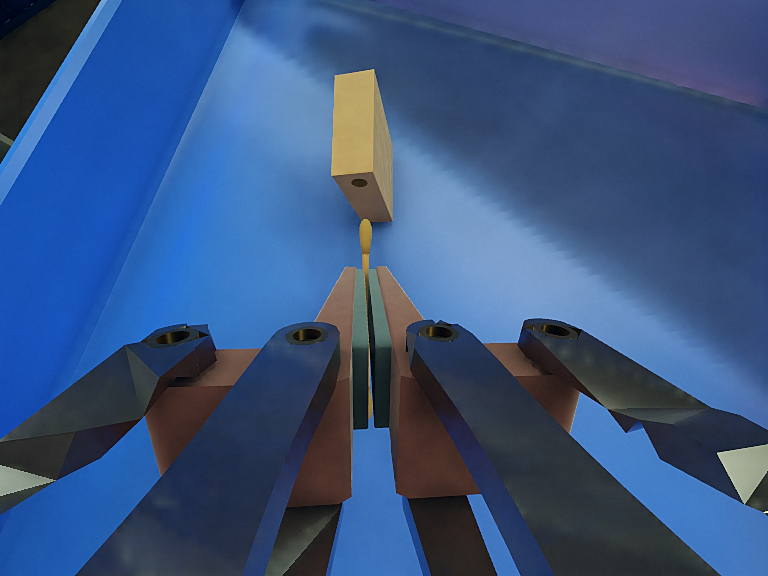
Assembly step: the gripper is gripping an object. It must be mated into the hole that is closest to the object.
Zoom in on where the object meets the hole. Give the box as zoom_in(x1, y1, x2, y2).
zoom_in(280, 130, 460, 310)
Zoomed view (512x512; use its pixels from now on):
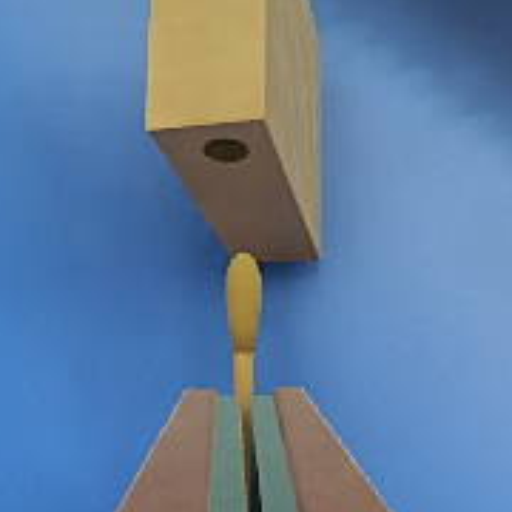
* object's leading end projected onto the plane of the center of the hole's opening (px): [244, 166]
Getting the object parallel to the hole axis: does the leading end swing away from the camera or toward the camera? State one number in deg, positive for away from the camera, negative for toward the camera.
+11
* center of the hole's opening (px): [226, 150]
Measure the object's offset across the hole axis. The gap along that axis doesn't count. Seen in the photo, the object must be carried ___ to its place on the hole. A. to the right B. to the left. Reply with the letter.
B
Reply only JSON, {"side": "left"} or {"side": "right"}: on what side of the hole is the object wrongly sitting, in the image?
{"side": "right"}
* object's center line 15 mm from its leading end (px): [244, 366]
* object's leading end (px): [243, 254]
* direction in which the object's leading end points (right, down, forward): [0.00, -1.00, -0.03]
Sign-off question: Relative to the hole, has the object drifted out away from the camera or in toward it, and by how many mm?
Out away from the camera, 3.9 mm
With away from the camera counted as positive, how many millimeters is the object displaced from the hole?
3.9 mm
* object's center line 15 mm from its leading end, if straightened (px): [241, 362]
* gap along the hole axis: 12.7 mm
